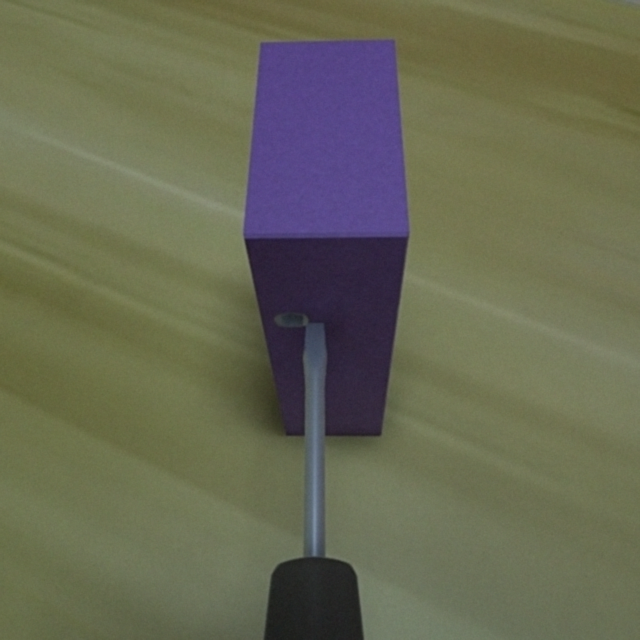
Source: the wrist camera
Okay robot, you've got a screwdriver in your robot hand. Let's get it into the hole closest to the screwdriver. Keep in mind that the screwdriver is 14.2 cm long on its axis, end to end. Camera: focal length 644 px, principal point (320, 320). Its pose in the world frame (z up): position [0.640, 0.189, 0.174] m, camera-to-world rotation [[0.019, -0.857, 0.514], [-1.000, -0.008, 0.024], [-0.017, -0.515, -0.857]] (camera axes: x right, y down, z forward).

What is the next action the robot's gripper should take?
Tilt the screwdriver's tail end 6° to the far side, pivoting on its leading end. Shift the screwdriver 5 mm left and 3 mm to the far side. Then push it straight in.
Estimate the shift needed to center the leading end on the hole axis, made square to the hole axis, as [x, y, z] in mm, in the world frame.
[0.0, 4.8, -2.5]
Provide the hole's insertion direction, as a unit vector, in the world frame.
[1.00, 0.01, 0.00]
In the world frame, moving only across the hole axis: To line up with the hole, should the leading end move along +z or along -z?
-z
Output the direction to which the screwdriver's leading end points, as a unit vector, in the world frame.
[0.99, 0.02, -0.10]
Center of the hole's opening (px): (291, 320)
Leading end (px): (315, 324)
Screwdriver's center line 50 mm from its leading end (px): (314, 597)
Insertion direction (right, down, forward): [0.01, -0.86, 0.51]
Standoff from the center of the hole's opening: 2 mm
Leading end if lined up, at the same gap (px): (290, 330)
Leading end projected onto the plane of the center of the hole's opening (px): (315, 313)
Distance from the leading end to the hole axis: 5 mm
